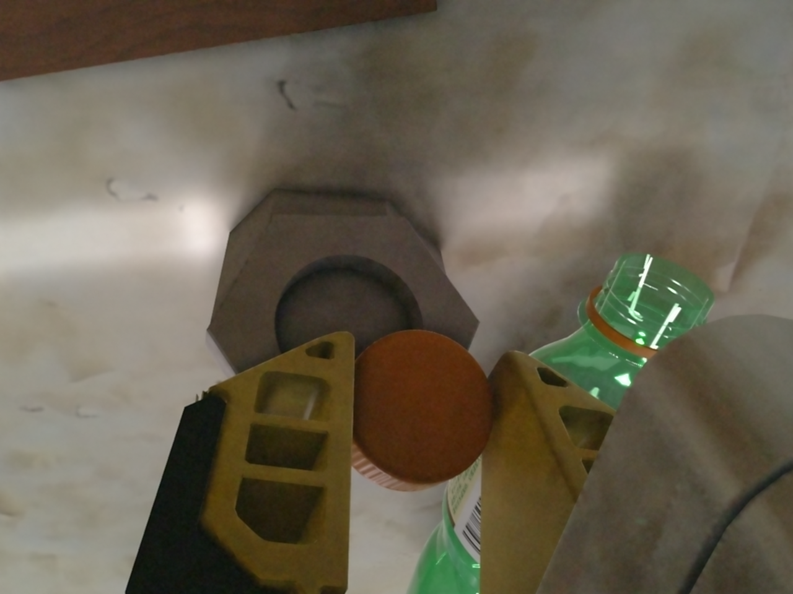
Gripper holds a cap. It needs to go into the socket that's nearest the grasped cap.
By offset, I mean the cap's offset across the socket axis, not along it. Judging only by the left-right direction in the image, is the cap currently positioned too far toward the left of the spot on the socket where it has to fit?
No

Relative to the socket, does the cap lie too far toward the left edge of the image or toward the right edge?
It lies too far toward the right edge.

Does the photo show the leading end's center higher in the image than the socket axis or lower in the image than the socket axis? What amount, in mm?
lower, 18.5 mm

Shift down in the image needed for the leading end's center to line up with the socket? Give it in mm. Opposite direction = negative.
-18.5
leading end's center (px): (405, 415)
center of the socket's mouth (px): (350, 324)
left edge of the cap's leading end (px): (331, 412)
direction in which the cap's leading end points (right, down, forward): [-0.24, 0.33, 0.91]
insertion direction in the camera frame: [-0.26, 0.32, 0.91]

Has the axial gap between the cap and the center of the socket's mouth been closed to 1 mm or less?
yes
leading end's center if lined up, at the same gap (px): (351, 323)
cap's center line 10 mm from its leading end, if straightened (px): (419, 406)
